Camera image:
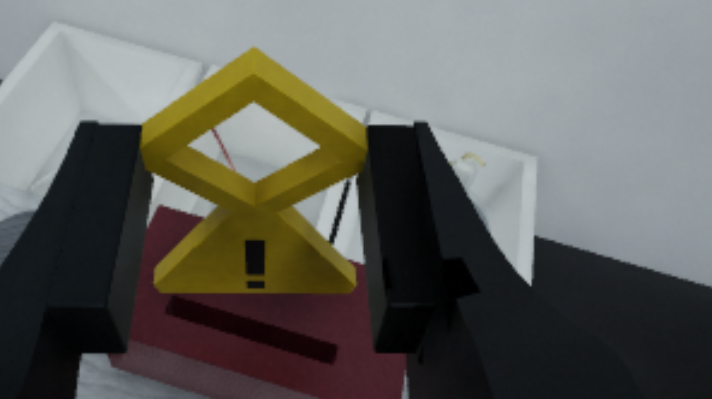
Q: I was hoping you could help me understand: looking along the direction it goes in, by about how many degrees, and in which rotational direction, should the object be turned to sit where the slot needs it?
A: 16° clockwise

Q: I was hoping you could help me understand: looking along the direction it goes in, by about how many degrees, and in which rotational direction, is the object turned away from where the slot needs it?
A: 16° counterclockwise

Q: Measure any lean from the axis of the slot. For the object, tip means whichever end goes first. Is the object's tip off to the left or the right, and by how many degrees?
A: The right, 3°

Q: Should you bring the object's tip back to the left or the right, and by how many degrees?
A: The left, 3°

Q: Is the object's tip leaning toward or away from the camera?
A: It's leaning away from the camera.

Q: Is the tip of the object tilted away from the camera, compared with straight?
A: Yes

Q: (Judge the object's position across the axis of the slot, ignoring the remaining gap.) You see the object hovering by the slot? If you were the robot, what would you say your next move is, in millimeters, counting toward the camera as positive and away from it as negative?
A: +3 mm
